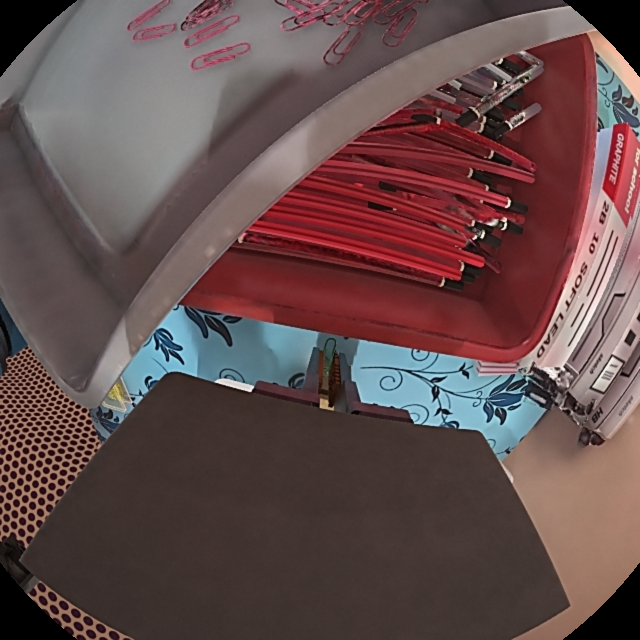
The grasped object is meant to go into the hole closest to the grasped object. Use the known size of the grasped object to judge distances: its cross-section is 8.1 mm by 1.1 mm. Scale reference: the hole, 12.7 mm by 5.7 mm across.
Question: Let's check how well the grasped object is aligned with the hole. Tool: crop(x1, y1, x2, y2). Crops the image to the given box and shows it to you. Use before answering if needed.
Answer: crop(270, 330, 370, 430)
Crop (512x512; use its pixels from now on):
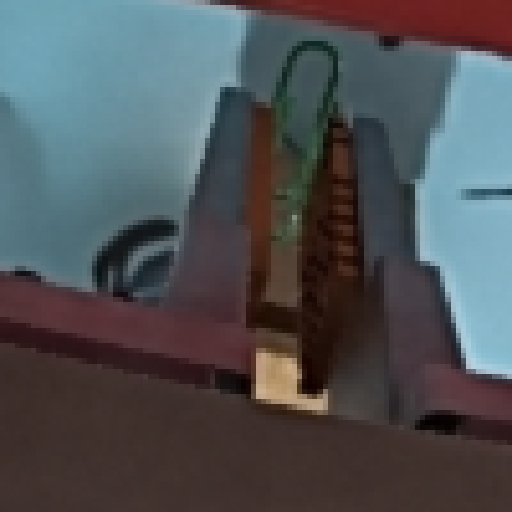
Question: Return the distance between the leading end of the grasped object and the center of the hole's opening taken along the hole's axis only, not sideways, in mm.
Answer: 17.1
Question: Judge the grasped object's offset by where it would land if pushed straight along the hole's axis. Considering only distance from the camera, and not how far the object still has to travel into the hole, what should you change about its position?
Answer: Move it farther from the camera
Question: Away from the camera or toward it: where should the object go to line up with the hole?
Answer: Away from it
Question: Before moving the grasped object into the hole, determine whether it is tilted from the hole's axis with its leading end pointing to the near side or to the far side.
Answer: Near side
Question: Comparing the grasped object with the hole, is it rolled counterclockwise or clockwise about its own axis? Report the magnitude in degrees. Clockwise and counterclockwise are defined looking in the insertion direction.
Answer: Can't tell exactly from this view: somewhere between 26 deg clockwise and 7 deg counterclockwise. I'd look again from closer, or from another side.
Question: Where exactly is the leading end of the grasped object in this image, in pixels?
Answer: [261, 242]
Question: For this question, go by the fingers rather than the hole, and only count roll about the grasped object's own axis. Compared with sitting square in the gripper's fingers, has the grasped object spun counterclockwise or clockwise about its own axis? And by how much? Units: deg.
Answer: Can't tell exactly from this view: probably between 19 deg clockwise and 14 deg counterclockwise. I'd look again from closer, or from another side.
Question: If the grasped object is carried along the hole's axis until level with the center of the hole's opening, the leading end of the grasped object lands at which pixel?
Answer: [227, 337]
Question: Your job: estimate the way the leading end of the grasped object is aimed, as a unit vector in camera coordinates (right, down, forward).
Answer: [-0.27, 0.90, 0.34]
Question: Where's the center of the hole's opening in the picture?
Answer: [278, 317]
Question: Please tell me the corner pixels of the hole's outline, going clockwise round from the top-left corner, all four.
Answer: [235, 294], [322, 315], [321, 342], [232, 319]
